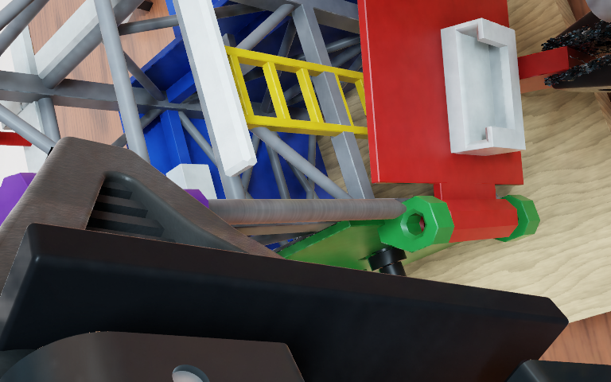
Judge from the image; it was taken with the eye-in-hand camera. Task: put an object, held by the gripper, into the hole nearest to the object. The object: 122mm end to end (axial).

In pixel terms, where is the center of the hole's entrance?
(413, 224)

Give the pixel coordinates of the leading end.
(404, 208)

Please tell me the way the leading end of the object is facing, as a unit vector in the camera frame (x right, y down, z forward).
[0.68, 0.01, 0.73]

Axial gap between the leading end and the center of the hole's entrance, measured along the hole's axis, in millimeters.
6.5 mm

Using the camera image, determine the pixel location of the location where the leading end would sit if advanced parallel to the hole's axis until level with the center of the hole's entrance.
(416, 208)

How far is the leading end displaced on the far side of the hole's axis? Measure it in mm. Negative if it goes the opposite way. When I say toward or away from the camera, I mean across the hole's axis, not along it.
-1.3

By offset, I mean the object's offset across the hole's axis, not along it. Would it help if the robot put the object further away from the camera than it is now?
Yes

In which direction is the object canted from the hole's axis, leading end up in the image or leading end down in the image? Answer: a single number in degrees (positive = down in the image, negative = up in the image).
0

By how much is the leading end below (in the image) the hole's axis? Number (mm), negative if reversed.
-5.0

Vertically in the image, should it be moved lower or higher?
Lower

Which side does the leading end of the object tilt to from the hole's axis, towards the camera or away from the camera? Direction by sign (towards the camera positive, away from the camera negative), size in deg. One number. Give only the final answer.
+1
